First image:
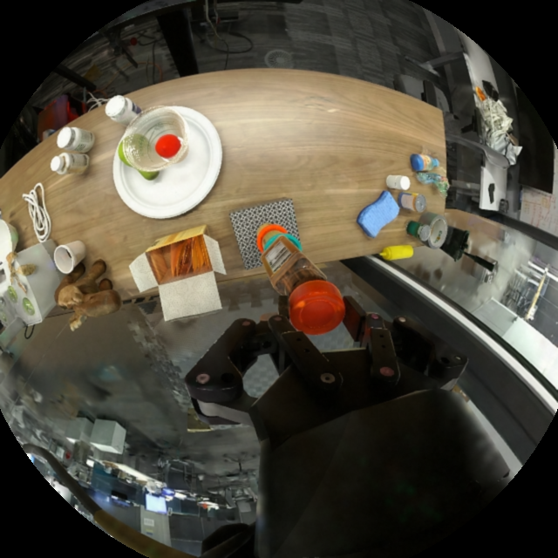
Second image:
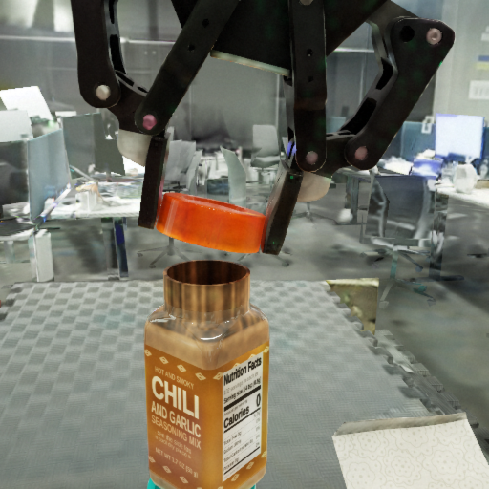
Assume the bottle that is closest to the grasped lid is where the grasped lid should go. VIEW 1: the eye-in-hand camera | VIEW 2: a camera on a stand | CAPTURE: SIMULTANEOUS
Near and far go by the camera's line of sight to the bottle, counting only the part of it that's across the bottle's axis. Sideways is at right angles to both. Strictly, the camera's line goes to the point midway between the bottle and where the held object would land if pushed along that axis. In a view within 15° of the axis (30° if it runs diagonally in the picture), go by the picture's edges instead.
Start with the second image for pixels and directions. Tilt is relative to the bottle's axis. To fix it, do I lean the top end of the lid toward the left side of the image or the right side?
Left side
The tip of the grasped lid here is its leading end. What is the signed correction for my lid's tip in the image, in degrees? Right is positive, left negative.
13°
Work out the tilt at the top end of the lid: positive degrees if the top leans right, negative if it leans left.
+13°
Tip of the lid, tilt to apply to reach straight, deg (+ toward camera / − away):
-5°
